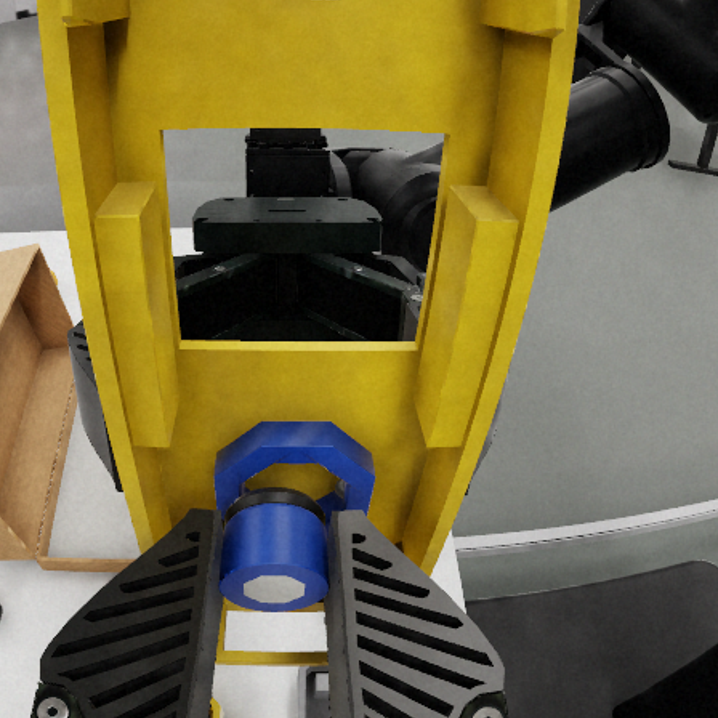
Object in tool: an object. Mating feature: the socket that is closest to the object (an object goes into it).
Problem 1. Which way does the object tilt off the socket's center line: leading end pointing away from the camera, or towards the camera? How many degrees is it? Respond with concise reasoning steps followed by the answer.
Leading end at (274, 512)
10 mm back along its center line: (274, 550)
If it were straight, that would be at (274, 550)
The difference has a component of 0.7 px away from the camera
At about 2.54 px/mm, that's 0.7 / 2.54 = 0.3 mm
Its tail end leans asin(0.3 / 10) = 2° that way, so its leading end points towards the camera
Final answer: towards, 2 deg
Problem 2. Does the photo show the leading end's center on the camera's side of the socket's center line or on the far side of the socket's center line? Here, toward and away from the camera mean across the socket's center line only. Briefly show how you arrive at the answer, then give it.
Leading end at (274, 512), socket at (293, 499)
Gap along the axis ≈ 5.5 mm
Pushed straight in, it lands at (274, 493)
Its miss has a component of 6.4 px towards the camera
Scale that way ≈ 2.68 px/mm
Offset = 6.4 / 2.68 = 2.4 mm
Final answer: camera's side
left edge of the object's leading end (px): (227, 512)
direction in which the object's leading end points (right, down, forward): [0.04, -0.54, 0.84]
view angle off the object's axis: 55 deg
